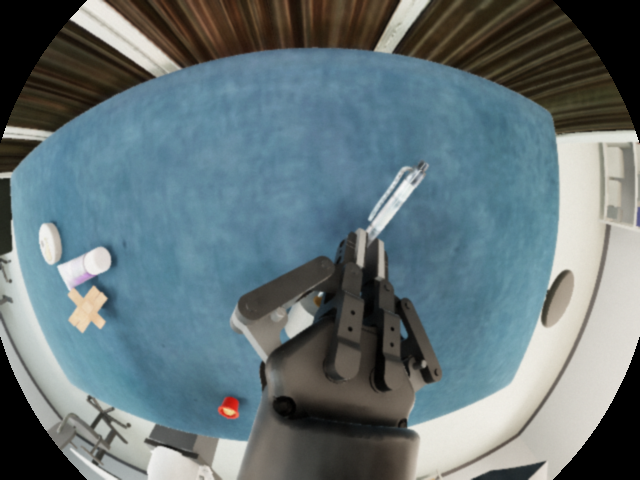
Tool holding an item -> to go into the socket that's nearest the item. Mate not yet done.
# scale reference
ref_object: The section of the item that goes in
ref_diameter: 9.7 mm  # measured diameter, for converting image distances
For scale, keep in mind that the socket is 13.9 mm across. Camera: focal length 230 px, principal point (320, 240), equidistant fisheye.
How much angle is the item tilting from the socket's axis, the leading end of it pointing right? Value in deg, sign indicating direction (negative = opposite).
-8
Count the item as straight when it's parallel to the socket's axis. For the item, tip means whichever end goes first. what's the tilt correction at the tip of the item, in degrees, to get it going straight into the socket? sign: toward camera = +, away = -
+2°
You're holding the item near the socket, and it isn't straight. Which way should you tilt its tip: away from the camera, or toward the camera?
toward
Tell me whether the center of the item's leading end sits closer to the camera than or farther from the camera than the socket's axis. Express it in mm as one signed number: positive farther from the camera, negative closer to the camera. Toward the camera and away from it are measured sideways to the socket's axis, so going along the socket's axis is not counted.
-3
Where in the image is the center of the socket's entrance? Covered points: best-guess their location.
(321, 302)
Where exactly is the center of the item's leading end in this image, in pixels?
(319, 295)
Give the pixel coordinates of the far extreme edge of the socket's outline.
(324, 298)
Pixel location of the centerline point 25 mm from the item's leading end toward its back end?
(334, 278)
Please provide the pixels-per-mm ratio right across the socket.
1.1
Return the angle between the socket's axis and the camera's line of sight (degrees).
50
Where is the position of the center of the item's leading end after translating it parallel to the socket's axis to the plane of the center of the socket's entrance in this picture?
(316, 301)
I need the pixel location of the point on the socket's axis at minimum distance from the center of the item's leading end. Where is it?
(324, 296)
